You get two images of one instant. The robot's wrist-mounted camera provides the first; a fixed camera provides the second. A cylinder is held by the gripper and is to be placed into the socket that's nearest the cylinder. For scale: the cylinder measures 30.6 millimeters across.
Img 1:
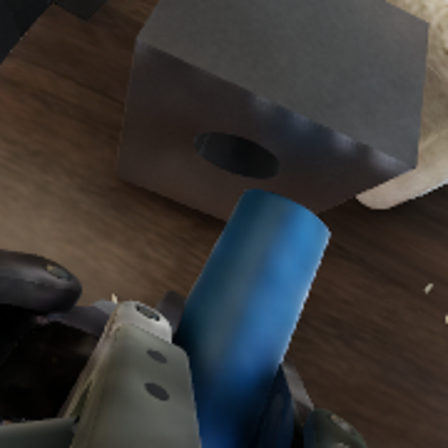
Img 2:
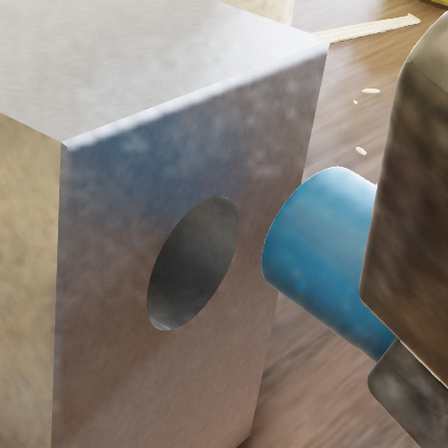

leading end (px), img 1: (285, 214)
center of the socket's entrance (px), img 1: (236, 156)
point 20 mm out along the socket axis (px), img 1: (217, 211)
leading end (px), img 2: (307, 226)
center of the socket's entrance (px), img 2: (194, 264)
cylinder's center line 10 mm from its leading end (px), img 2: (341, 249)
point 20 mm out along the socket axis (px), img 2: (270, 304)
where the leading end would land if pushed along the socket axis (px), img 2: (252, 201)
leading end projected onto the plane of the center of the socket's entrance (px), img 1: (296, 171)

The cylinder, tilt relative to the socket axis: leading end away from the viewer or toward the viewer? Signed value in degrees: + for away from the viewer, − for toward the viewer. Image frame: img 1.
-1.2

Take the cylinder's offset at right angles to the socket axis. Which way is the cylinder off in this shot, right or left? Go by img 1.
It's off to the right.

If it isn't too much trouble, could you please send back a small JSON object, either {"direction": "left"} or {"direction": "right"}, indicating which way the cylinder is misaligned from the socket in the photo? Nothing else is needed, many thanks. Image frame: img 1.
{"direction": "right"}

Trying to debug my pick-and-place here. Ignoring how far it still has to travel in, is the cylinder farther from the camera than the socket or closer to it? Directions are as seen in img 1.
Closer

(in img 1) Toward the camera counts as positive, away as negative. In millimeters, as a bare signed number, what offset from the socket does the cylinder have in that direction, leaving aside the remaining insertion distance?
3.5

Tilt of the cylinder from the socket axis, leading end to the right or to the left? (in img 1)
right
